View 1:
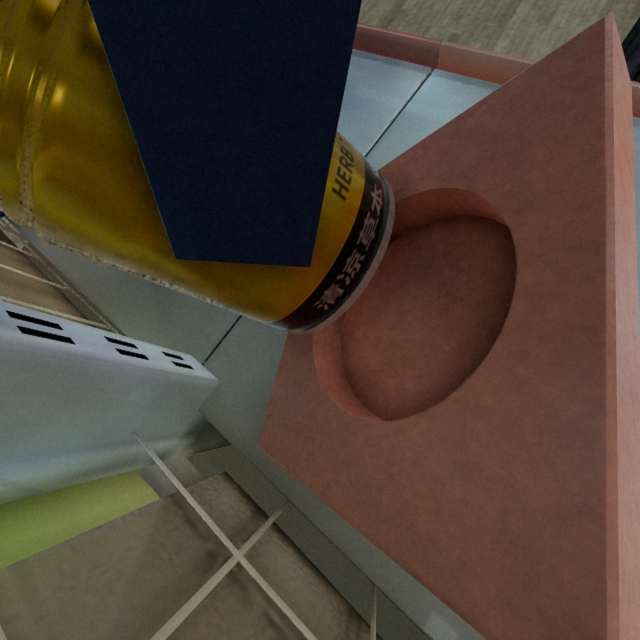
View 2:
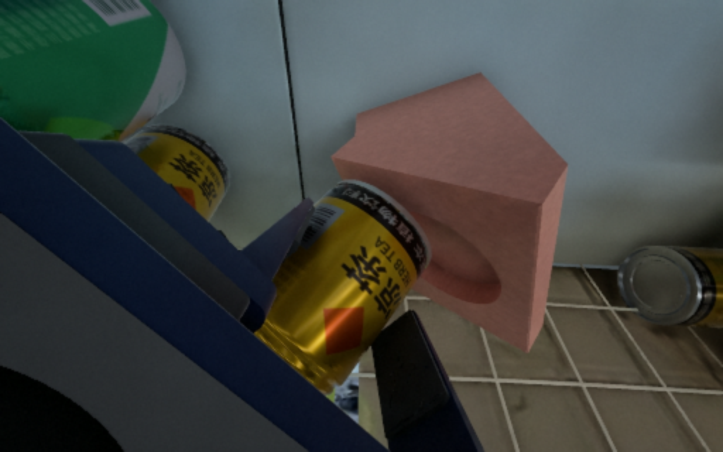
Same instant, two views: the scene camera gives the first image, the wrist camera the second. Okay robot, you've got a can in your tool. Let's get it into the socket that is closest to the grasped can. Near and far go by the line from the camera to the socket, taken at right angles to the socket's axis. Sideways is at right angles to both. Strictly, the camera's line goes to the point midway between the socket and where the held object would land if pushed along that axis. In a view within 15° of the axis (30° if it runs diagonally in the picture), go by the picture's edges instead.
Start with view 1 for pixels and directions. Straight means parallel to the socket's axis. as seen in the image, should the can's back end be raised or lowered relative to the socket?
it should be lowered.
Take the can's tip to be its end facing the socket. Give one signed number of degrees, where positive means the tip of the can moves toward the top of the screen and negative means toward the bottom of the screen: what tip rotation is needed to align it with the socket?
1.6
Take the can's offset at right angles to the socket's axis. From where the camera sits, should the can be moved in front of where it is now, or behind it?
in front
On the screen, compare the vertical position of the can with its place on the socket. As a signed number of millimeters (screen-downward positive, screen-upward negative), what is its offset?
-3.4 mm
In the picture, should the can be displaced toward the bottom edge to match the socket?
Yes
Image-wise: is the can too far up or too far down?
Too far up
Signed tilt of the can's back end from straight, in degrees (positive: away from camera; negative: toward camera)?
-1.7°
